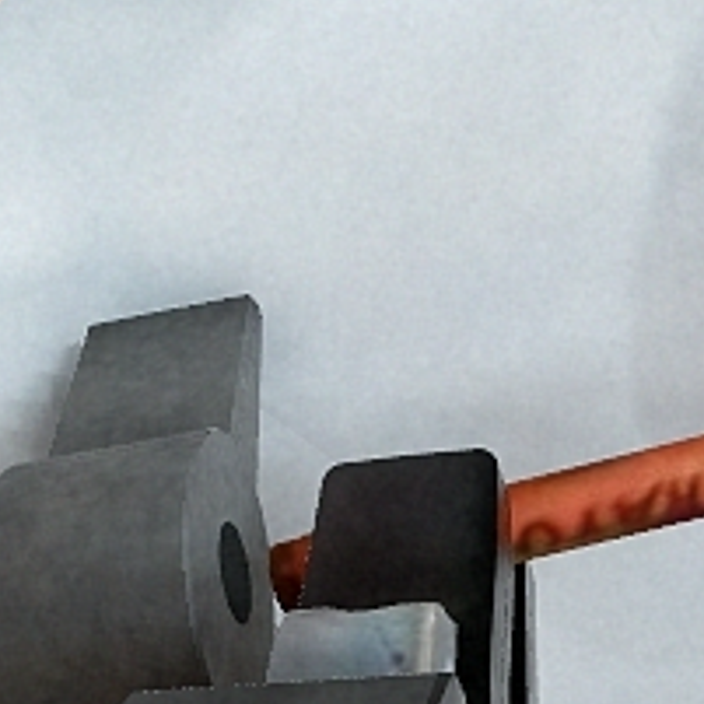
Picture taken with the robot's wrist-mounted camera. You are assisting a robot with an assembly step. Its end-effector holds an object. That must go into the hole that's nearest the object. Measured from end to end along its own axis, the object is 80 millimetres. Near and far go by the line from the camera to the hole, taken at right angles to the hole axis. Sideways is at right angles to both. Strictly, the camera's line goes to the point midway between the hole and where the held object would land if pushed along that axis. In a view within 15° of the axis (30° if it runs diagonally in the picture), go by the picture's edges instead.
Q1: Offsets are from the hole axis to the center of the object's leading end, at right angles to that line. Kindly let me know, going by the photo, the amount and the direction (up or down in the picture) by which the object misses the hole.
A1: Down, 2 mm
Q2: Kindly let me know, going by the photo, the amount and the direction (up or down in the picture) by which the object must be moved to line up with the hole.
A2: Up, 2 mm
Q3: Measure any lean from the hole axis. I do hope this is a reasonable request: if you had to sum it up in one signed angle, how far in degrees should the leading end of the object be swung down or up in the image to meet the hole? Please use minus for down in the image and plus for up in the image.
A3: +4°
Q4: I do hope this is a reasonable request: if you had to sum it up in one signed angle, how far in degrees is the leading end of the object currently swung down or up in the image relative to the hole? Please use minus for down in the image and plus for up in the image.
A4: -4°
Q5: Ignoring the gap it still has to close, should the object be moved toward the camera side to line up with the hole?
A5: Yes
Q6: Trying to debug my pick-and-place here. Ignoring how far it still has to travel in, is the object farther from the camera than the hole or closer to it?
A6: Farther
